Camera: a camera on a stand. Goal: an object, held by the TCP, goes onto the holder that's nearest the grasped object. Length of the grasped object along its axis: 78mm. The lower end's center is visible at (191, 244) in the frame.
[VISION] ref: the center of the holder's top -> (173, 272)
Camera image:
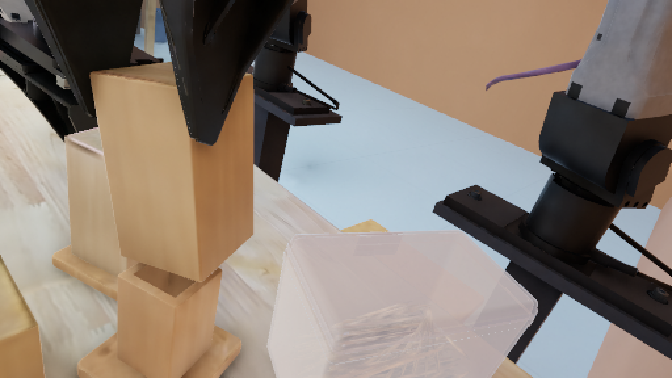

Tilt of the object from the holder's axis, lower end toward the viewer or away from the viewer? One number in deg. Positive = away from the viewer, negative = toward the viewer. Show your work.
If it were straight, the object would be seen about 53° from end-on
It's seen about 57° from end-on
Its back end leans 57 - 53 = 4° away from the viewer, so its lower end points toward the viewer
Answer: -4

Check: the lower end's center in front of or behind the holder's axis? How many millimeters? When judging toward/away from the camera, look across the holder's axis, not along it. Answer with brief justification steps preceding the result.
Lower end at (191, 244), holder at (173, 272)
Gap along the axis ≈ 7.0 mm
Pushed straight on, it lands at (190, 255)
Its miss has a component of 16.7 px away from the viewer
Scale that way ≈ 1.43 px/mm
Offset = 16.7 / 1.43 = 11.7 mm
Answer: 11.7 mm behind

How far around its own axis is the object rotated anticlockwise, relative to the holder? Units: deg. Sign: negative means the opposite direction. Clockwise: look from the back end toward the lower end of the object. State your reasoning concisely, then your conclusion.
Across its lower end, its midline runs from (154, 232) to (231, 255)
Matched to the holder, that would run from (156, 231) to (229, 257)
So it's rolled about 3° anticlockwise
Answer: 3

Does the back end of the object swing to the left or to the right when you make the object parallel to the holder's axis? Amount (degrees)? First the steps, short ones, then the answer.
Lower end at (191, 244)
50 mm back along its center line: (183, 141)
If it were straight, that would be at (202, 146)
The difference has a component of 19.2 px to the left
At about 2.59 px/mm, that's 19.2 / 2.59 = 7.4 mm
Its back end leans asin(7.4 / 50) = 9° that way, so its lower end points to the right
Answer: 9 degrees right
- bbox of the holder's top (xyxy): [115, 241, 224, 309]
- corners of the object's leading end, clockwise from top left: (118, 256), (184, 213), (255, 233), (201, 283)
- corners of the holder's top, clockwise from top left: (115, 275), (170, 241), (224, 269), (176, 309)
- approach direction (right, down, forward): [-0.25, 0.86, 0.44]
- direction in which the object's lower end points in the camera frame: [-0.09, 0.90, 0.42]
